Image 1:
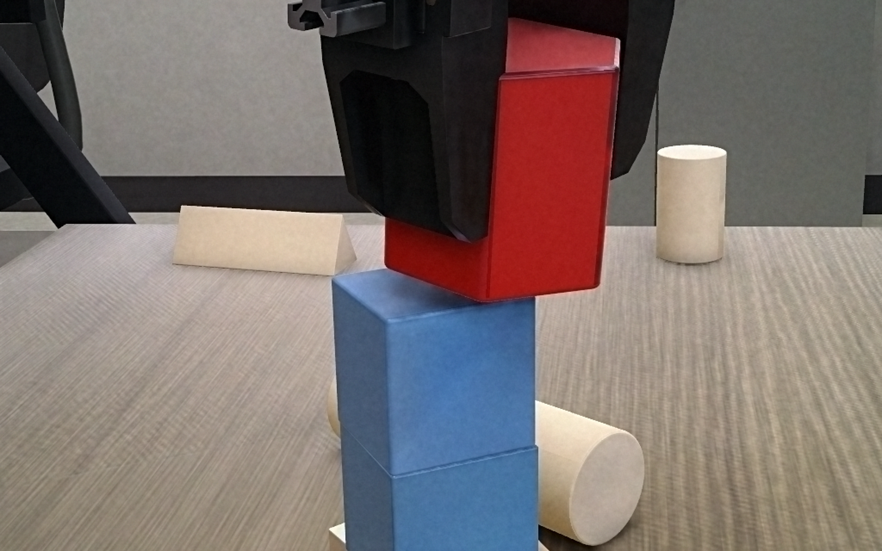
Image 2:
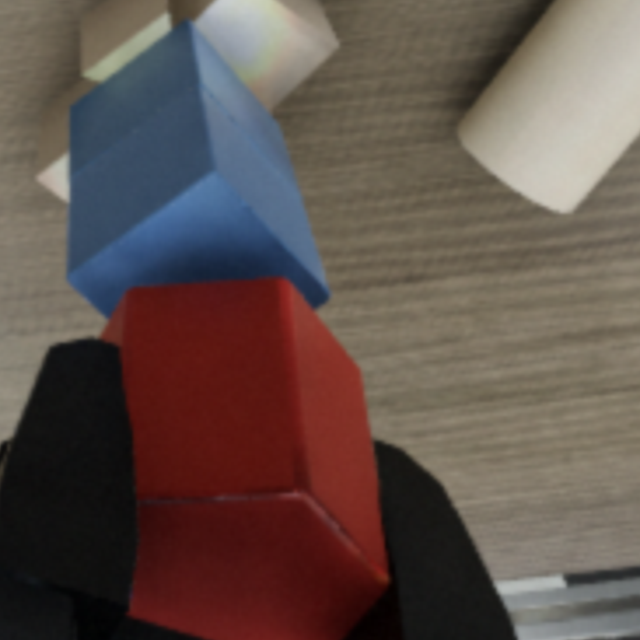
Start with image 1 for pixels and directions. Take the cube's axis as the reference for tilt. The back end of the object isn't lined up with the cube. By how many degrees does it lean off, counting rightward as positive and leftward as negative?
+3.9°

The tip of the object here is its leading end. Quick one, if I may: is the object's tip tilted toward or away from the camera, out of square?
Away

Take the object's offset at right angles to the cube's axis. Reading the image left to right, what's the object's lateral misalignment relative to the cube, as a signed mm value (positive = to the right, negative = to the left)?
+12.7 mm

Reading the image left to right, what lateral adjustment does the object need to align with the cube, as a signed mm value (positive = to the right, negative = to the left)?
-12.7 mm

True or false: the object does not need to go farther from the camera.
False
